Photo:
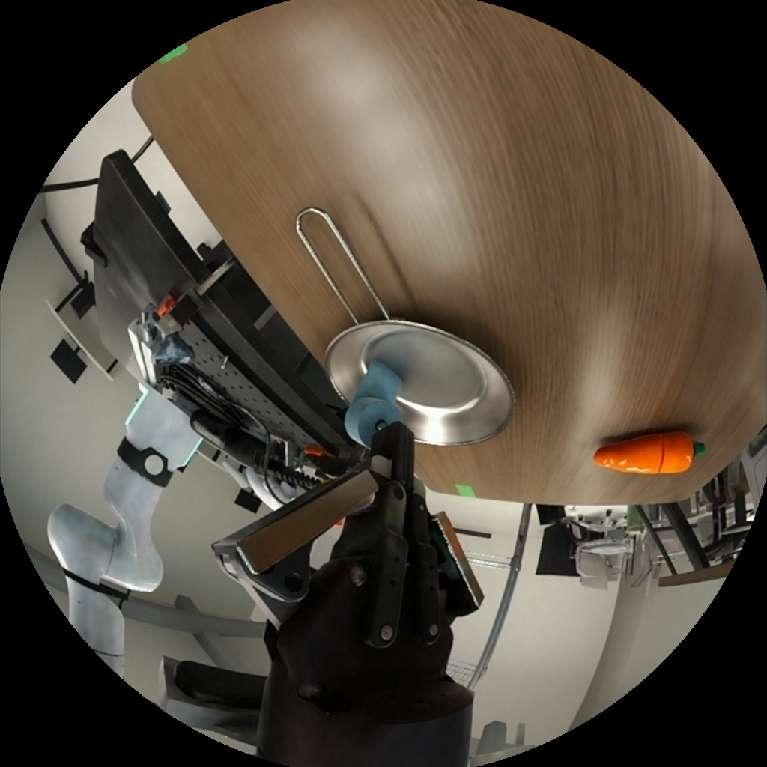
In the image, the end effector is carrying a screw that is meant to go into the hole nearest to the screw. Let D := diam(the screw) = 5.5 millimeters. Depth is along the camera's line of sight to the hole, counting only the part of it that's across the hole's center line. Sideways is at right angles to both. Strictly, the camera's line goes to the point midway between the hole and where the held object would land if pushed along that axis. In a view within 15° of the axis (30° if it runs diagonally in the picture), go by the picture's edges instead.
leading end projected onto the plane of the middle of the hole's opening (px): [378, 426]
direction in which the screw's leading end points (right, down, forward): [-0.42, -0.12, 0.90]
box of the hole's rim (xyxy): [375, 419, 387, 433]
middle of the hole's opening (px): [381, 426]
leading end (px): [381, 427]

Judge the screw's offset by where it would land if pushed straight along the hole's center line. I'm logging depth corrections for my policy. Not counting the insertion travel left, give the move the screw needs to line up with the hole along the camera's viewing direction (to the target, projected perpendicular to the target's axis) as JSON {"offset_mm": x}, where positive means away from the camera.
{"offset_mm": 1.9}
